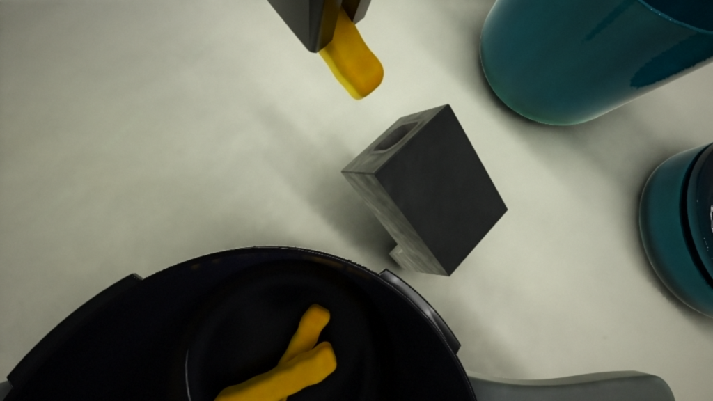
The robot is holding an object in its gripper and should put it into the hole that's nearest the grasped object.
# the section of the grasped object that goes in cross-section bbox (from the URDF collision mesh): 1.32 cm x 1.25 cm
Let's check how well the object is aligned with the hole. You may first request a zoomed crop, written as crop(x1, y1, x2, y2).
crop(320, 0, 520, 200)
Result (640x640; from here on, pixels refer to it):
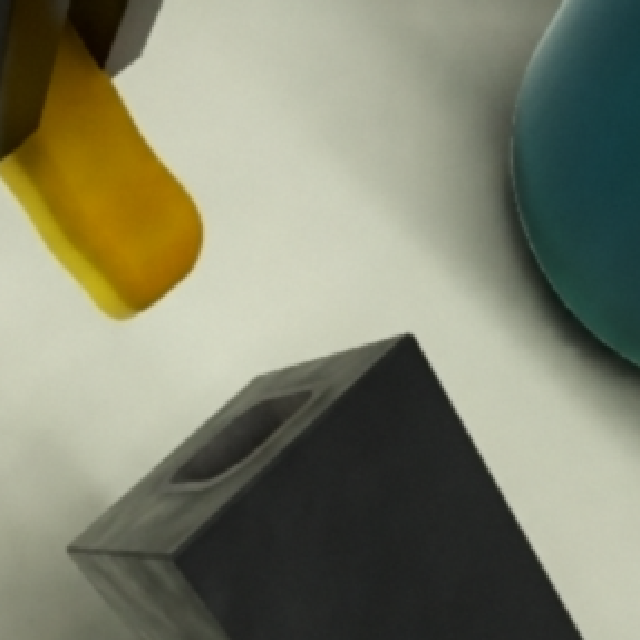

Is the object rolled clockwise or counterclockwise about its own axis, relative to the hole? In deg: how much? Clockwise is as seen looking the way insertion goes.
clockwise, 9°

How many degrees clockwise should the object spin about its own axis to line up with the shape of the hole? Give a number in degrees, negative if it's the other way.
-9

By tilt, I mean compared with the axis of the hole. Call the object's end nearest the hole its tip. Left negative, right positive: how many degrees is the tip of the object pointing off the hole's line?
-2°

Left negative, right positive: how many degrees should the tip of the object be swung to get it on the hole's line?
2°

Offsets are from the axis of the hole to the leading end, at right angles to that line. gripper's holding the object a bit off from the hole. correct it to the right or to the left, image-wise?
to the left

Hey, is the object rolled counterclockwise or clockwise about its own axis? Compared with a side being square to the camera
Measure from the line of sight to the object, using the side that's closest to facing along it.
counterclockwise

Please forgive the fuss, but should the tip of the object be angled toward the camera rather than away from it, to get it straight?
Yes

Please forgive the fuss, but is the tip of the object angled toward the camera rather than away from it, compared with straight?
No
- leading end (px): (162, 298)
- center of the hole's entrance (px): (238, 438)
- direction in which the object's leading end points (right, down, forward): [0.56, 0.74, 0.38]
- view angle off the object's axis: 83°
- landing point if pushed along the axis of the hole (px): (248, 428)
